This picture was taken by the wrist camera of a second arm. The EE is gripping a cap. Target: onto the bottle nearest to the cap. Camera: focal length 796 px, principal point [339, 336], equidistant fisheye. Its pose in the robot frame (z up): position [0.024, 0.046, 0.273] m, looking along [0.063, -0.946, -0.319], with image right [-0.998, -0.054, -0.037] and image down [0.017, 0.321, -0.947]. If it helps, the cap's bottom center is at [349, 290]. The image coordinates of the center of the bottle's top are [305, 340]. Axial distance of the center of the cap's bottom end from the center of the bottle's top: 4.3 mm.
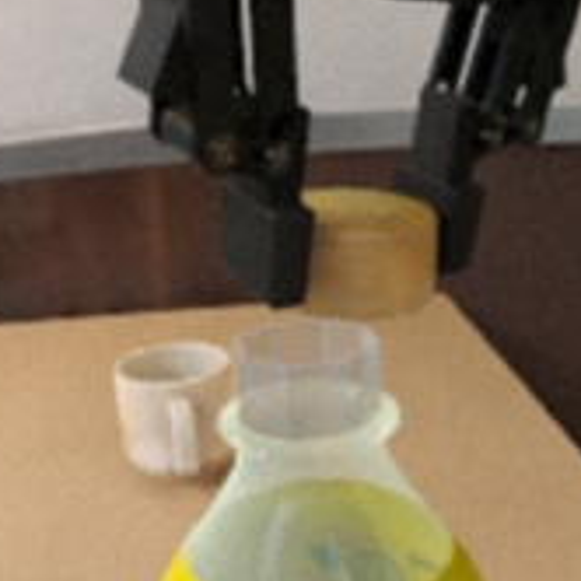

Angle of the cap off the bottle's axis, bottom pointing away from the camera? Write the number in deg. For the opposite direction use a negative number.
5
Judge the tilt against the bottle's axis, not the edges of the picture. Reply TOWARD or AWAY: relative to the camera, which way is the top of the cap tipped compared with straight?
TOWARD
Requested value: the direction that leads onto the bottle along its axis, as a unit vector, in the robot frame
[0.00, 0.00, -1.00]
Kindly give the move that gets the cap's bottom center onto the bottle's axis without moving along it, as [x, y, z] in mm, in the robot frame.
[7.0, 16.3, 0.0]
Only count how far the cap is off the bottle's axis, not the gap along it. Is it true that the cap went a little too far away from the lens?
Yes
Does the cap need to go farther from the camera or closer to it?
Closer to the camera, by 16 mm.
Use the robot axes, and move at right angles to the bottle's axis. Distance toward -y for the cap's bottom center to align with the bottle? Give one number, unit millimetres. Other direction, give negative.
-16
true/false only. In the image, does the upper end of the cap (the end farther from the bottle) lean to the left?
false
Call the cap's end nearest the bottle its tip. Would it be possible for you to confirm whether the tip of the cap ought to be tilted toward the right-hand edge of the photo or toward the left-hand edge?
It ought to be tilted toward the right-hand edge.
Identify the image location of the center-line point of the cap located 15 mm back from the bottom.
[353, 212]
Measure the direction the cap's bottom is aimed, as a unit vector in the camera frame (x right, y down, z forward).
[-0.04, 0.92, 0.40]
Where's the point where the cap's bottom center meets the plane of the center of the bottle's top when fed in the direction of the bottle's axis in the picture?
[350, 311]
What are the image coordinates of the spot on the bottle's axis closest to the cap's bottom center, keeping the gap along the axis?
[304, 316]
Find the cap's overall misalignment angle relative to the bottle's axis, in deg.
7°
